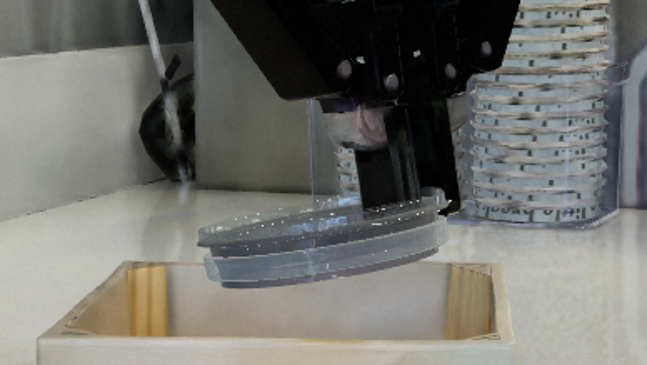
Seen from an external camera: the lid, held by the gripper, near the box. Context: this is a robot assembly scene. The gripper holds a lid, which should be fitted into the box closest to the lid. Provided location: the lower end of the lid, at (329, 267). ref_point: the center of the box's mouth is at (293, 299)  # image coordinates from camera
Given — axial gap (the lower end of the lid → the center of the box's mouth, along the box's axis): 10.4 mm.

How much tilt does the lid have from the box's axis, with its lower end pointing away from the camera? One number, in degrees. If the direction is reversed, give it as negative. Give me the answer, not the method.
-4

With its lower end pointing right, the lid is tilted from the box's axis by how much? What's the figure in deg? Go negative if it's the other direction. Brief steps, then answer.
Lower end at (329, 267)
10 mm back along its center line: (324, 235)
If it were straight, that would be at (329, 235)
The difference has a component of 5.0 px left
At about 3.24 px/mm, that's 5.0 / 3.24 = 1.5 mm
Its top leans asin(1.5 / 10) = 9° that way, so its lower end points right
Answer: 9
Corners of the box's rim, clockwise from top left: (52, 338), (134, 263), (492, 267), (498, 344)
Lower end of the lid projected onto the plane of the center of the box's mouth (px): (329, 300)
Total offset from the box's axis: 11.5 mm
